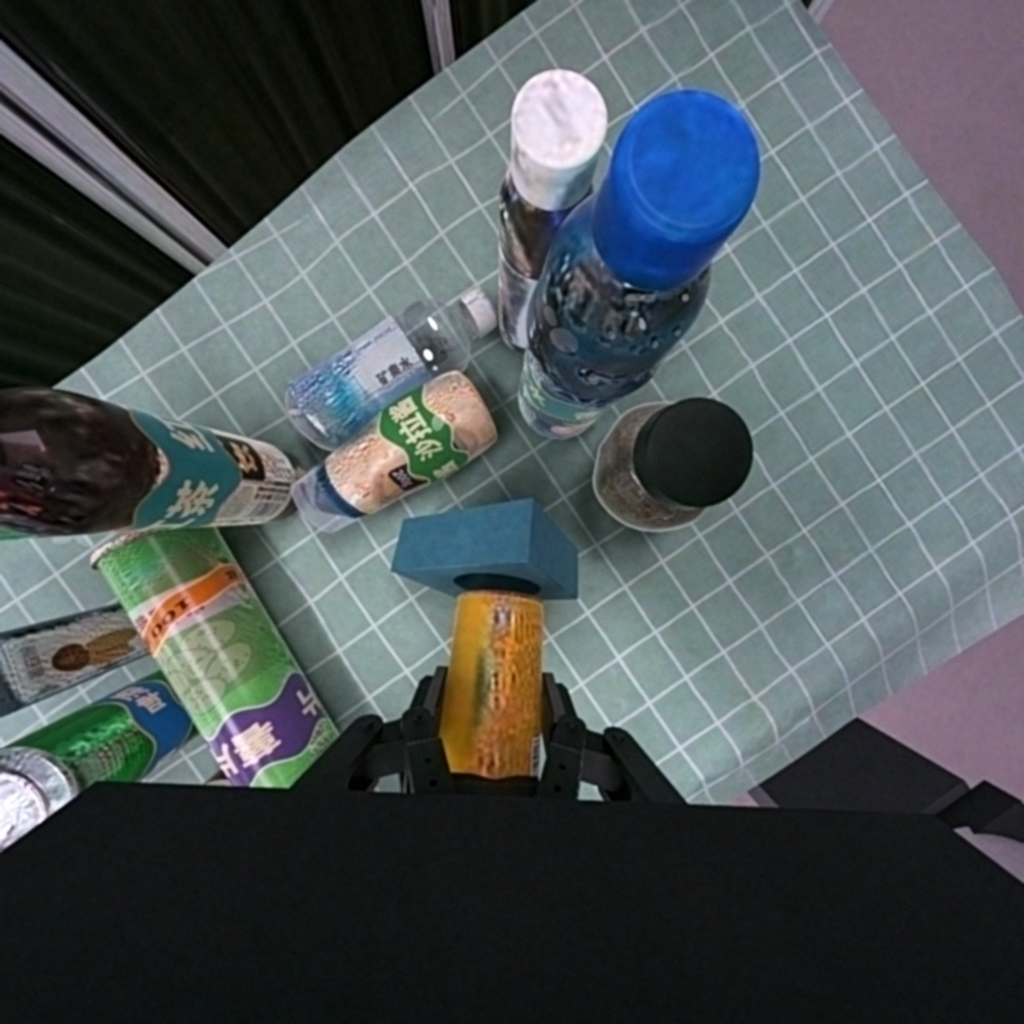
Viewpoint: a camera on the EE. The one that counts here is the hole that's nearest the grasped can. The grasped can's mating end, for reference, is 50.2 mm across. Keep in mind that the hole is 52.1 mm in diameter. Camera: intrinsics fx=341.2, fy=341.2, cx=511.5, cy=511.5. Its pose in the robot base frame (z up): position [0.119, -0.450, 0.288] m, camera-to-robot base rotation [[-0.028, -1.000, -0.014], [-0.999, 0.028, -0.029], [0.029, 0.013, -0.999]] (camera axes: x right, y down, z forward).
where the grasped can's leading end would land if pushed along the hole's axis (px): x=502, y=586
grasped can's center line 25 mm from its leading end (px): x=497, y=645
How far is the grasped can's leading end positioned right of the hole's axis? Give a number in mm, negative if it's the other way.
3
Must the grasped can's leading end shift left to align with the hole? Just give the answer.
yes
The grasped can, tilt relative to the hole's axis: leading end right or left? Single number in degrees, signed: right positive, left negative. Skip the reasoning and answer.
-1.2
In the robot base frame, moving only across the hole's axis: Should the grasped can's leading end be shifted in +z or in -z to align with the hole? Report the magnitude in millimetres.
Can't tell exactly from this view: probably between 5 mm -z and 6 mm +z. I'd look again from closer, or from another side.
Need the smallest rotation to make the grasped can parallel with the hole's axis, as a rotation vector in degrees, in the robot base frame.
[0, 1, -1]
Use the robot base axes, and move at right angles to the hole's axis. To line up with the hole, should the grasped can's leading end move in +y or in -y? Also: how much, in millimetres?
3 mm +y
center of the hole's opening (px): x=497, y=586
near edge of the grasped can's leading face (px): x=502, y=590
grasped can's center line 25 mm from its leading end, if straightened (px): x=496, y=645
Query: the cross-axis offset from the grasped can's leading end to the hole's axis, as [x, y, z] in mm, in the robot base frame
[0.2, 3.1, -0.5]
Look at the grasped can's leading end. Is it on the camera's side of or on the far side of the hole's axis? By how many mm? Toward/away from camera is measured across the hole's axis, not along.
Unclear from this view: probably between 3 mm to the camera's side and 8 mm to the far side. A closer look or another angle would help.
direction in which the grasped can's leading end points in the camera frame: [0.07, -0.90, 0.43]
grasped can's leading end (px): x=501, y=599
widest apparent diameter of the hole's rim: 88 px
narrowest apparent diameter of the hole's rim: 22 px
